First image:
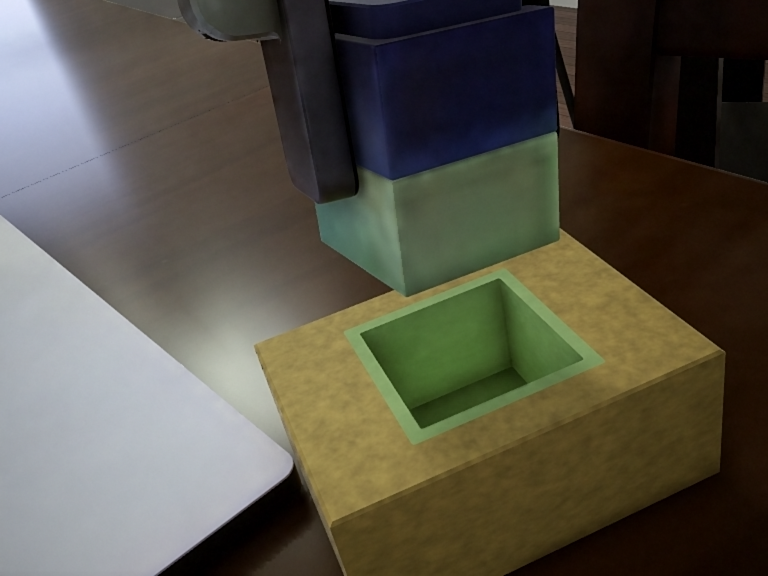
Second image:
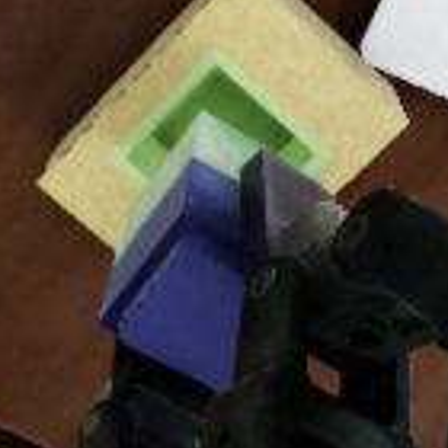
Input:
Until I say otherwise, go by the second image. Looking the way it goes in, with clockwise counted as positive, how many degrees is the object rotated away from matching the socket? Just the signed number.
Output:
-10
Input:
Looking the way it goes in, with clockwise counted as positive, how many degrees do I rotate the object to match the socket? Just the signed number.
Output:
+10
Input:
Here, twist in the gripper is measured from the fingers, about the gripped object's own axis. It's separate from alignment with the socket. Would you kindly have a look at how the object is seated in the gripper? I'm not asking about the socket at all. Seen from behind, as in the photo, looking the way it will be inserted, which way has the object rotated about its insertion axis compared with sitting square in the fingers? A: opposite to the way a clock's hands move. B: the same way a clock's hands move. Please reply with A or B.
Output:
A
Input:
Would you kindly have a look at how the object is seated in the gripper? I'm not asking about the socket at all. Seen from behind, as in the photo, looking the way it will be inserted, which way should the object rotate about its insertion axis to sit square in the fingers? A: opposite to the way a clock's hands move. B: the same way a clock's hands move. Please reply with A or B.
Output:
B
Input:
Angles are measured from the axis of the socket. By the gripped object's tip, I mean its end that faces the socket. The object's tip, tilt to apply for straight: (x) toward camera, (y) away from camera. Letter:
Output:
y
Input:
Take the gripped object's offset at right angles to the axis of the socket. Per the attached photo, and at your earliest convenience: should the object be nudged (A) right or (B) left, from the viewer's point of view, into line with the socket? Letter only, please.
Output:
B
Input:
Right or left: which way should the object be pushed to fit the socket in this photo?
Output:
It should be pushed to the left.
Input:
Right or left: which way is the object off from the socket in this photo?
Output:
It's off to the right.
